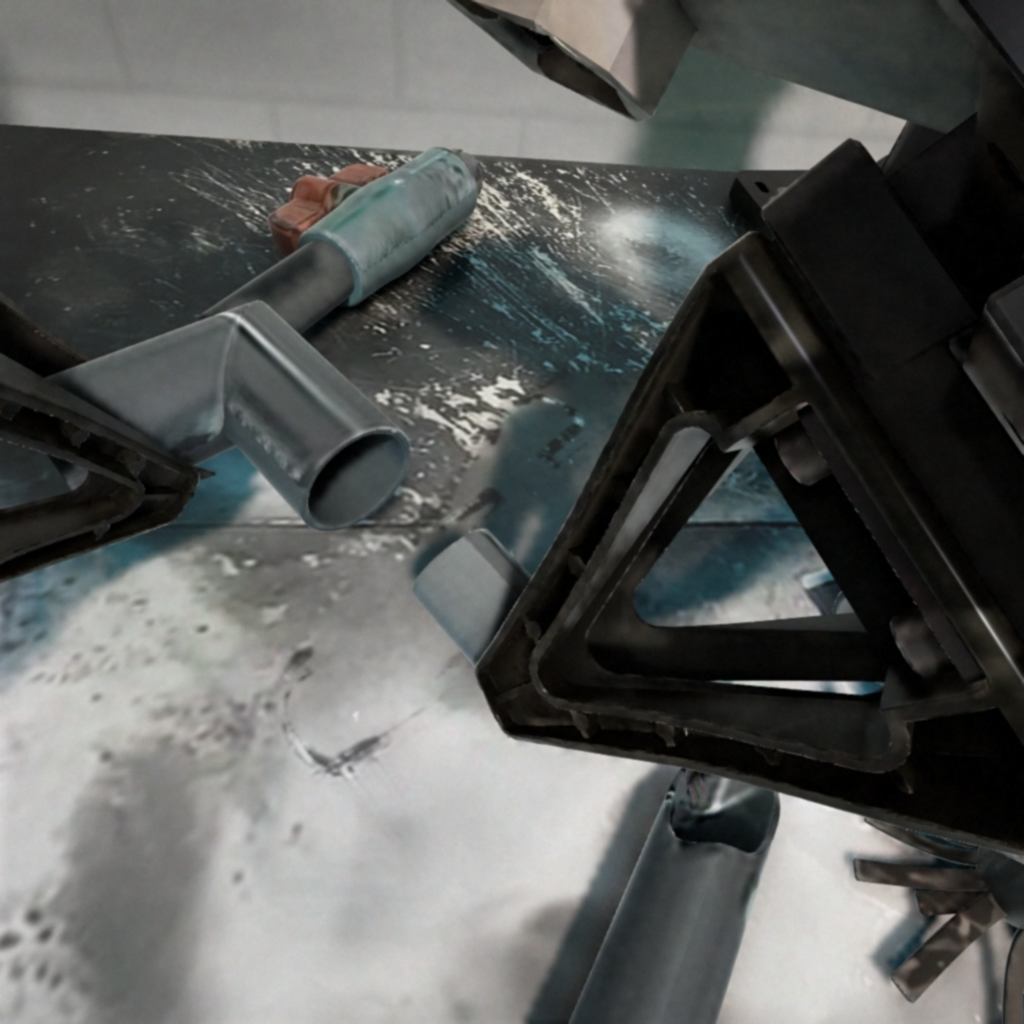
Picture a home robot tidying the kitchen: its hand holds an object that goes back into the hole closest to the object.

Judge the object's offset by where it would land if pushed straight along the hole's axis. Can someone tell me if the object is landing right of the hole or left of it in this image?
It's landing right of it.
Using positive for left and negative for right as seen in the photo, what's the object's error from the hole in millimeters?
-2 mm
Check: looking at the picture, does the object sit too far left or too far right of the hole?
Too far right
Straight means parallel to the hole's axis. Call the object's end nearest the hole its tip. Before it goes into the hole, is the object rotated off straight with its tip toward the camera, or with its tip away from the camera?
It's rotated with its tip toward the camera.
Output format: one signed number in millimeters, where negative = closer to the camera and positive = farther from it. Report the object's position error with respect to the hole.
-1
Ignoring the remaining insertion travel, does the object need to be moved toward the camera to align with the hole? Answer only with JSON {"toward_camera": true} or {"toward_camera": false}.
{"toward_camera": false}
